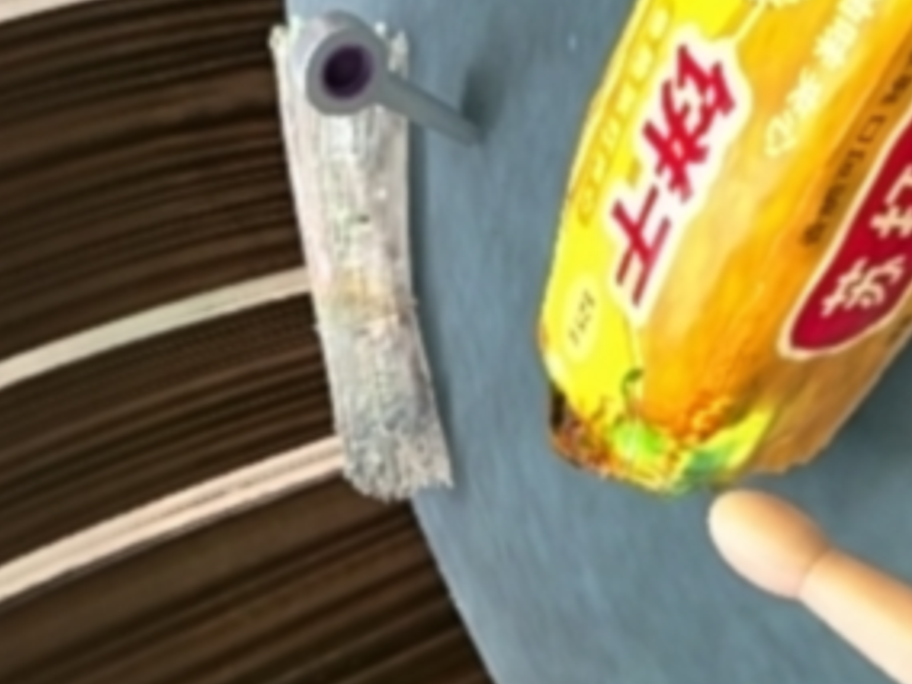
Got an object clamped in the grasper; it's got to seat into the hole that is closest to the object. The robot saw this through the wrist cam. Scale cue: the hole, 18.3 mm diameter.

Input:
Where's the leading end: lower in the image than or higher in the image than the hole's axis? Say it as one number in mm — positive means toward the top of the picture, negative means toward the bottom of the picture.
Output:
-5.1
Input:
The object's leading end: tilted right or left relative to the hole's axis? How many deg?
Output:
Left, 11°
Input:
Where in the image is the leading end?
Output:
(716, 504)
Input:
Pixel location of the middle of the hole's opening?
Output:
(347, 72)
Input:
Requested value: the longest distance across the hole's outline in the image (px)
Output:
52 px
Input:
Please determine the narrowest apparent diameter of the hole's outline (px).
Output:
43 px
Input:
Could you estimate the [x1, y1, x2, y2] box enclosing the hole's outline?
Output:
[323, 48, 370, 96]
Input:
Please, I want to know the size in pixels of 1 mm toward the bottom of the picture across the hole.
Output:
2.4
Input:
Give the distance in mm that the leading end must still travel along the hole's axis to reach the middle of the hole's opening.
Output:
Unclear at this size: probably 228 to 260 mm. A closer look would settle it.
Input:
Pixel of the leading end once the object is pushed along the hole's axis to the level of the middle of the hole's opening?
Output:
(346, 87)
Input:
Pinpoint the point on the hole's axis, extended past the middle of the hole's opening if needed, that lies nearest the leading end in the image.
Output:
(721, 477)
